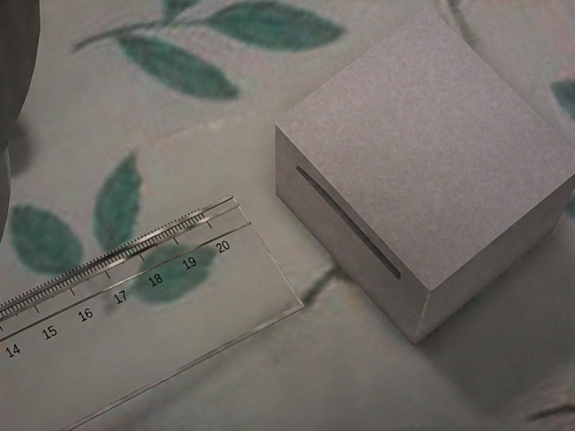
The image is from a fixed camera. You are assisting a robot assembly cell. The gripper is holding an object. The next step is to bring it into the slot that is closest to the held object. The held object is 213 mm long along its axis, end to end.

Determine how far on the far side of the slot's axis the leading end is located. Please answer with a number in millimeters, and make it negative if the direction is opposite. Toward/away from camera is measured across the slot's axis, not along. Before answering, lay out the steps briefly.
Leading end at (268, 248), slot at (347, 220)
Gap along the axis ≈ 20.7 mm
Pushed straight in, it lands at (329, 201)
Its miss has a component of 3.0 px away from the camera
Scale that way ≈ 1.04 px/mm
Offset = 3.0 / 1.04 = 2.9 mm
Final answer: 2.9
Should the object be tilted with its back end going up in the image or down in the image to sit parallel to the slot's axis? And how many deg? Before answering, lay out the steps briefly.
Leading end at (268, 248)
50 mm back along its center line: (97, 335)
If it were straight, that would be at (115, 367)
The difference has a component of 36.2 px up in the image
At about 4.0 px/mm, that's 36.2 / 4.0 = 9.0 mm
Its back end leans asin(9.0 / 50) = 10° that way, so its leading end points down in the image
Final answer: 10° down
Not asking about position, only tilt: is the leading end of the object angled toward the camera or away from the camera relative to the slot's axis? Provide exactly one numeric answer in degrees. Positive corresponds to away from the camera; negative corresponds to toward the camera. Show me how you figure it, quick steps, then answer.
If it were straight, the object would be seen about 77° from end-on
It's seen about 73° from end-on
Its back end leans 77 - 73 = 4° toward the camera, so its leading end points away from the camera
Final answer: 4
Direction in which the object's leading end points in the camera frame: [0.85, -0.43, 0.32]
